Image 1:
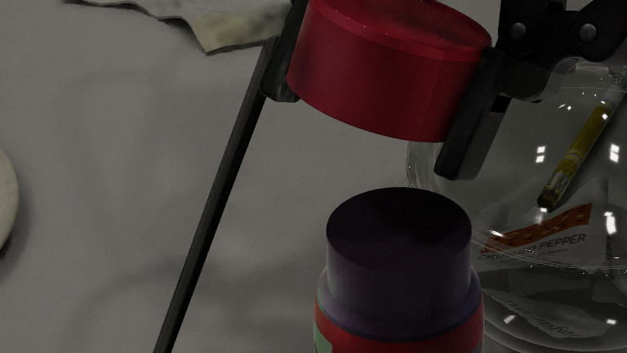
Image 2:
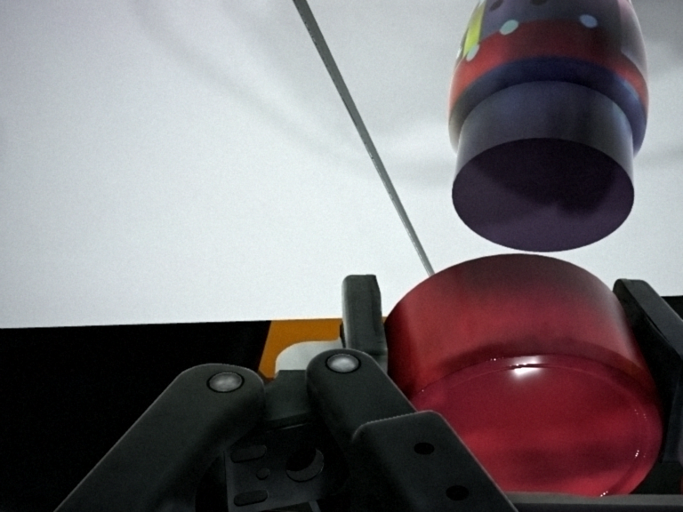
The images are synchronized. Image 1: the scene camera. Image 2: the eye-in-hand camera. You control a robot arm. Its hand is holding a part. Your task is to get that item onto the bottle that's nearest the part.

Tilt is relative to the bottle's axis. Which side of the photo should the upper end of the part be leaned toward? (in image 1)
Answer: The left.
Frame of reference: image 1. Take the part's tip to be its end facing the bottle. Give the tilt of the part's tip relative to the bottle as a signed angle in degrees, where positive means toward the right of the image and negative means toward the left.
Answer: -17°
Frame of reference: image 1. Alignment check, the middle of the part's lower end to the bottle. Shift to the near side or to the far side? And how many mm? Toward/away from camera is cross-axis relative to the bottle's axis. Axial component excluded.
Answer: 2 mm to the near side
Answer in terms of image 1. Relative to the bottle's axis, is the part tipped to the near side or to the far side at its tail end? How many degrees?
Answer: 13 degrees to the far side
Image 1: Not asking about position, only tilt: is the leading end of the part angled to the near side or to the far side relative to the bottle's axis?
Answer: near side
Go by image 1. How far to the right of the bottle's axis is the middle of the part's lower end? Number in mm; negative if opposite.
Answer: -6
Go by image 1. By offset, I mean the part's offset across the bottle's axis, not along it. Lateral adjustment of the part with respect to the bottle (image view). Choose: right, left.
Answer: Right
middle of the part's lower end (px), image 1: [376, 103]
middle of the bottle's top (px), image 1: [398, 228]
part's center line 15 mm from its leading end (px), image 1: [391, 54]
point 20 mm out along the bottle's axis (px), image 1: [398, 170]
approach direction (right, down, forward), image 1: [0.02, 0.82, 0.57]
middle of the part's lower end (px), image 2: [499, 351]
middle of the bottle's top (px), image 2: [539, 199]
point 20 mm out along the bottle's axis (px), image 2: [535, 268]
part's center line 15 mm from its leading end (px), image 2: [509, 404]
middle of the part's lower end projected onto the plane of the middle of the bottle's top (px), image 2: [511, 199]
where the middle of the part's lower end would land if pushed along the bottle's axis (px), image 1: [377, 224]
